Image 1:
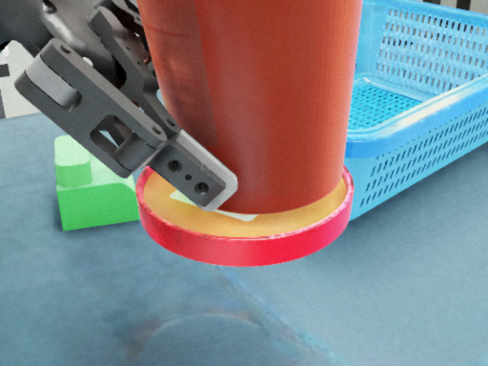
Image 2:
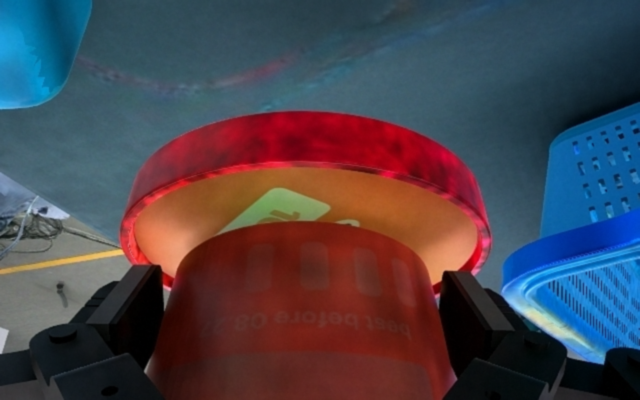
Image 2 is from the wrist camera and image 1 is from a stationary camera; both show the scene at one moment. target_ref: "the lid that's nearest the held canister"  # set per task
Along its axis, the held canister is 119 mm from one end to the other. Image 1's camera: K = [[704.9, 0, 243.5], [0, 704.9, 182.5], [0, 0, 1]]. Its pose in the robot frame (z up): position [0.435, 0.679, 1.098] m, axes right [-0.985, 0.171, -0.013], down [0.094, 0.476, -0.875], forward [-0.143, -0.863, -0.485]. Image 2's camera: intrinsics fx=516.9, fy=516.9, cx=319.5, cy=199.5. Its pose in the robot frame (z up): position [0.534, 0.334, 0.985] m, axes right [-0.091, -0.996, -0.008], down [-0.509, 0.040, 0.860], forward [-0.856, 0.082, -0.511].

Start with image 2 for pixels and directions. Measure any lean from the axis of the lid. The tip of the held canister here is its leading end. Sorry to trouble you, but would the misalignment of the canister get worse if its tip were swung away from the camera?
Yes
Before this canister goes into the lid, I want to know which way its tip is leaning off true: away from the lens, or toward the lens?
Away from the lens
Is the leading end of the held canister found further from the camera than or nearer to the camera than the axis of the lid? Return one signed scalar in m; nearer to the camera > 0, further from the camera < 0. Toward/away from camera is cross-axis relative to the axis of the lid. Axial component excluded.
-0.010
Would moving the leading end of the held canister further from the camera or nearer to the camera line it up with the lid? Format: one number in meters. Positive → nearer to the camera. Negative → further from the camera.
0.010
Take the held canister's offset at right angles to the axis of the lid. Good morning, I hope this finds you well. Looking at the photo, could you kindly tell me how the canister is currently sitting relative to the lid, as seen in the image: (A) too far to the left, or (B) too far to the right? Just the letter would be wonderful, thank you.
A
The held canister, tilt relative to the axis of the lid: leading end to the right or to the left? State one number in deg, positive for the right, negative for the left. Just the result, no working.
-1
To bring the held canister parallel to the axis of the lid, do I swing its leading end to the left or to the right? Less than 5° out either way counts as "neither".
neither
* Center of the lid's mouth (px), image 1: (244, 180)
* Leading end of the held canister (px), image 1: (263, 175)
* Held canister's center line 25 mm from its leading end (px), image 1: (260, 132)
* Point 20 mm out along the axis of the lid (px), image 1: (244, 146)
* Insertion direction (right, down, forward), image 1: [0.01, 0.87, 0.48]
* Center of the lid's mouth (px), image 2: (306, 263)
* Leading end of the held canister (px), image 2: (303, 284)
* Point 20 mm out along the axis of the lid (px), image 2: (305, 324)
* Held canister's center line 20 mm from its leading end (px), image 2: (302, 342)
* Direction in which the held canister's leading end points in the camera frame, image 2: [-0.01, -0.83, 0.56]
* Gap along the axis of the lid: 0.003 m
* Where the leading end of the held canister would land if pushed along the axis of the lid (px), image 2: (303, 275)
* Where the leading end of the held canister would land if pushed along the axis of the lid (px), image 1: (263, 180)
